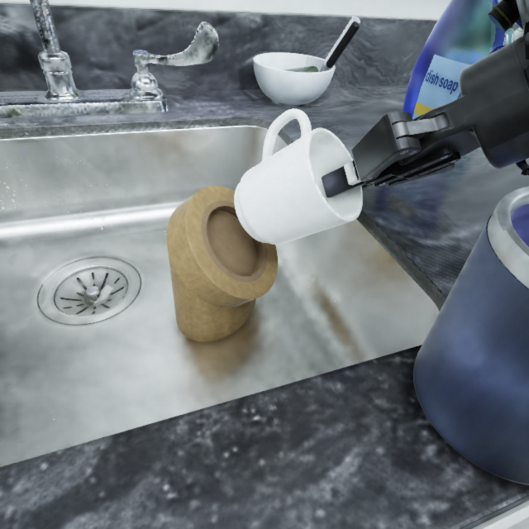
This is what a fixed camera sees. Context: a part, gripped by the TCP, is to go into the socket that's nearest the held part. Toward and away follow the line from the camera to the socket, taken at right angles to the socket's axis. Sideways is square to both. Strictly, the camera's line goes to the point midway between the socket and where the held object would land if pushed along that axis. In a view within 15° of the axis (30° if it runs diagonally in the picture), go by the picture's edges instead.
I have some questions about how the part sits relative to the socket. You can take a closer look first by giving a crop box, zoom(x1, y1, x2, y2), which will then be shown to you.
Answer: zoom(120, 90, 360, 330)
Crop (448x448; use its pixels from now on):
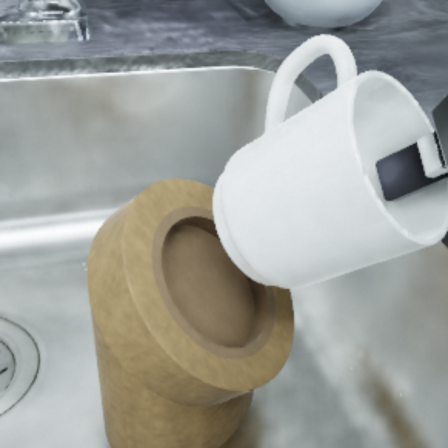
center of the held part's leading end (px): (258, 225)
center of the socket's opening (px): (218, 281)
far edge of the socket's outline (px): (253, 258)
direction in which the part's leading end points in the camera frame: [-0.72, 0.24, 0.65]
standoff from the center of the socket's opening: 3.26 cm
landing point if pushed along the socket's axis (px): (216, 251)
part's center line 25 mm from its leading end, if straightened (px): (293, 203)

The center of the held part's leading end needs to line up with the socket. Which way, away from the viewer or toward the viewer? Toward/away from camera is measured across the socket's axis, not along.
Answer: toward

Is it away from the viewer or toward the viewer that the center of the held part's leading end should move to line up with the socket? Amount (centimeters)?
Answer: 1.18 cm toward

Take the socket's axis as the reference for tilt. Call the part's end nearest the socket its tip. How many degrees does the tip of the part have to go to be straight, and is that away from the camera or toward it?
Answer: 4°, toward the camera

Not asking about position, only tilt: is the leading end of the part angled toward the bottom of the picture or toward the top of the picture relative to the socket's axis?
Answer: up

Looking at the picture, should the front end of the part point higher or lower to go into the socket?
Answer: lower
